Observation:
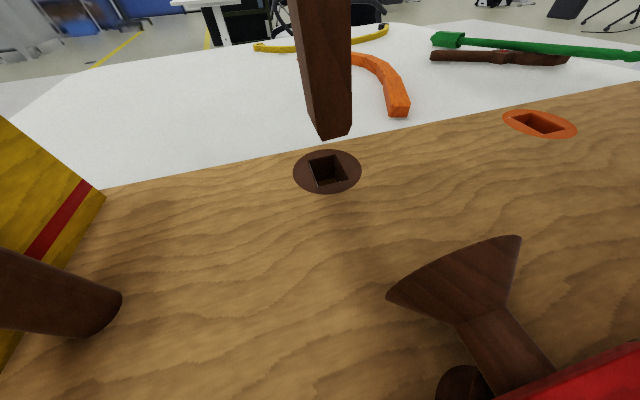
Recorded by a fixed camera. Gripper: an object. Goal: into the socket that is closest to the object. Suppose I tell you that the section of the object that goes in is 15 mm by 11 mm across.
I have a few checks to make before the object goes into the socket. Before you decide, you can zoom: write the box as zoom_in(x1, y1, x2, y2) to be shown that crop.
zoom_in(200, 0, 470, 270)
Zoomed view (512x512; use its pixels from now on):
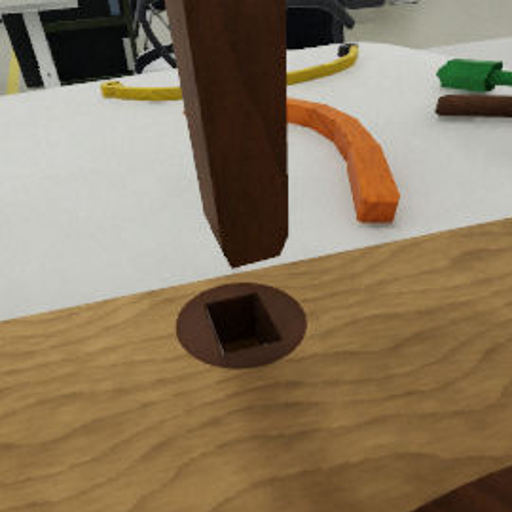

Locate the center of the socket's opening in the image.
x=240, y=321

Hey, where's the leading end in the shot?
x=245, y=245

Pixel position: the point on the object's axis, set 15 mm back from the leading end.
x=236, y=154

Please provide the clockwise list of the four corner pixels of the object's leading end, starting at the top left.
x=212, y=235, x=259, y=223, x=283, y=257, x=230, y=272

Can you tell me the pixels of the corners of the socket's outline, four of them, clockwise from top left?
x=205, y=304, x=256, y=294, x=279, y=339, x=222, y=352

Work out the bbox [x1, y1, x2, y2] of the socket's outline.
[205, 294, 279, 352]

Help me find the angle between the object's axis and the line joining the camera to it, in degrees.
60

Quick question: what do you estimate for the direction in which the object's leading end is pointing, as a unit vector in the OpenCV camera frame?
[0.13, 0.65, 0.75]

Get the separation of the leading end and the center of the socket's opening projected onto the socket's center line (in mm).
17.3

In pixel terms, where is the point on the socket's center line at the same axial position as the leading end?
x=237, y=246

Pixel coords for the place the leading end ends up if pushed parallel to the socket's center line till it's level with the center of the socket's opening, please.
x=247, y=320

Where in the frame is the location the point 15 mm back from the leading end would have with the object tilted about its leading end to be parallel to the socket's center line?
x=243, y=153
